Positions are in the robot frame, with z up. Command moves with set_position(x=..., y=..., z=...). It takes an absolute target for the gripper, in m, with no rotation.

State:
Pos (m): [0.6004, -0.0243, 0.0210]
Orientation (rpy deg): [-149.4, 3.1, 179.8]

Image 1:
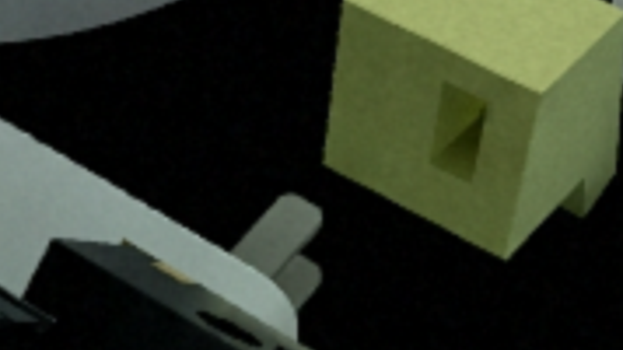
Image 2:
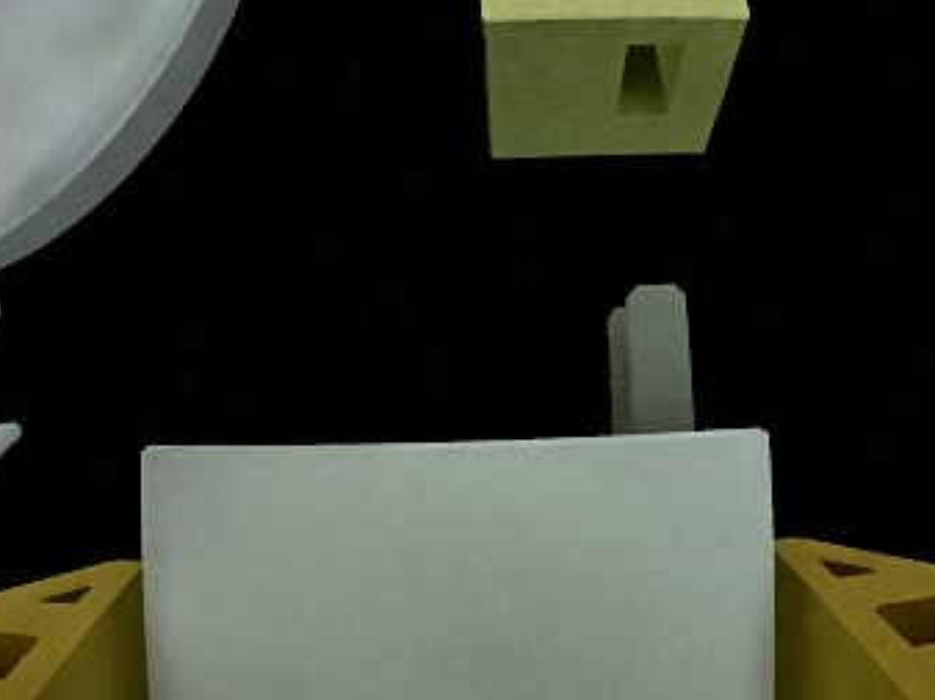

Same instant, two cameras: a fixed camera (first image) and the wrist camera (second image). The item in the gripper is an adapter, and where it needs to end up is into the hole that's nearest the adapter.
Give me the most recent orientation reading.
[-149.4, 3.1, 179.8]

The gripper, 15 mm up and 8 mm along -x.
set_position(x=0.5924, y=-0.0243, z=0.0360)
